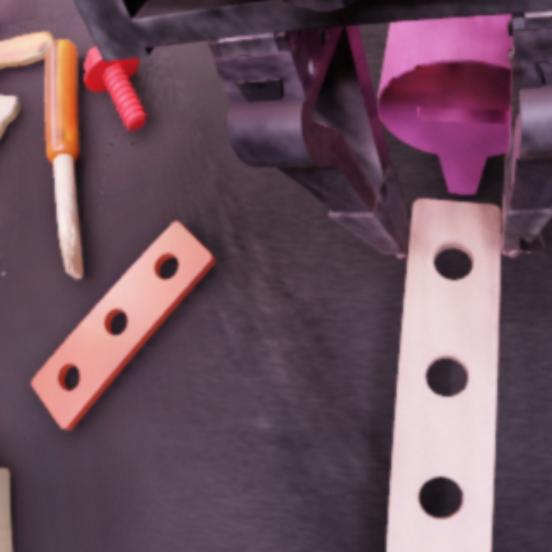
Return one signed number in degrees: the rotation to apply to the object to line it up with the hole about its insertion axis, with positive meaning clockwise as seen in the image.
-4
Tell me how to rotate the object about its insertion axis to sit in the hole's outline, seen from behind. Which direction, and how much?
Counterclockwise, 4 degrees
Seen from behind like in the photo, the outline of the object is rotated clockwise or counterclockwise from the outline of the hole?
clockwise
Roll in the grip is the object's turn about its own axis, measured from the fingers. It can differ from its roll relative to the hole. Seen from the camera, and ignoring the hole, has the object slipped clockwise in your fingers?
Yes
